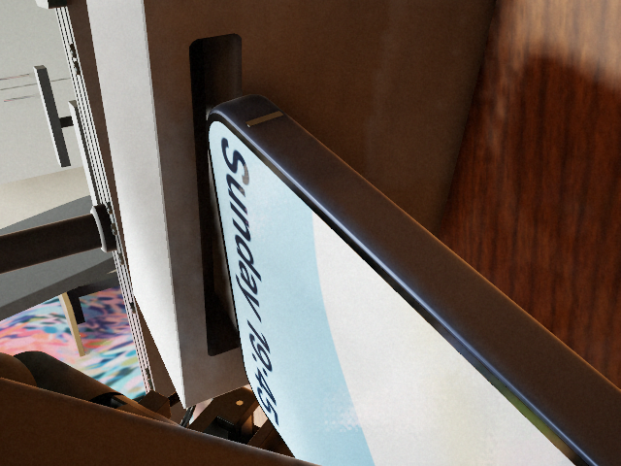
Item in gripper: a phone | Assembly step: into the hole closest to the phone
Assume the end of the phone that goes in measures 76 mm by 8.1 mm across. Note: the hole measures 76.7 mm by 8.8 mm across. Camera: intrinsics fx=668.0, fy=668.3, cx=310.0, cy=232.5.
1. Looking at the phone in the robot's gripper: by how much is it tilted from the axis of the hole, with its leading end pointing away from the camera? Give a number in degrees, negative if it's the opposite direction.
2
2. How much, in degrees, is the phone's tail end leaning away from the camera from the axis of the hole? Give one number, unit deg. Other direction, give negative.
-2
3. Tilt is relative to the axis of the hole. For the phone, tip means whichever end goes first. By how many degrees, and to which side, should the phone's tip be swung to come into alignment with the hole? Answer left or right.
5 degrees, right
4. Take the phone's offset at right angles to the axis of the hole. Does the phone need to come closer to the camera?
Yes.
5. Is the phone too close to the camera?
No.
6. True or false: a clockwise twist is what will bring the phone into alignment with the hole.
True
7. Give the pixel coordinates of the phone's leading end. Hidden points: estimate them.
(243, 256)
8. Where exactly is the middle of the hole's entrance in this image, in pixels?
(221, 224)
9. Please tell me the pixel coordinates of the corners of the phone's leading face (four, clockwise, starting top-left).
(199, 113), (244, 99), (273, 357), (242, 372)
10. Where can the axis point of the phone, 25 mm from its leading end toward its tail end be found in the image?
(310, 338)
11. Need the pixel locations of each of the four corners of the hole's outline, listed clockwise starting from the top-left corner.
(188, 40), (241, 32), (243, 345), (208, 358)
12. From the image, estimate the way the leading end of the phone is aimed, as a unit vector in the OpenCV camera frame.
[-0.52, -0.53, 0.67]
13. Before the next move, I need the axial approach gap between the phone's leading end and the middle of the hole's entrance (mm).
4.6
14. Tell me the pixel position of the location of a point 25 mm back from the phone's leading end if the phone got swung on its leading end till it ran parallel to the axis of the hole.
(301, 348)
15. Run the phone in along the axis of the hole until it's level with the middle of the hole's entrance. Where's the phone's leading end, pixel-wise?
(234, 242)
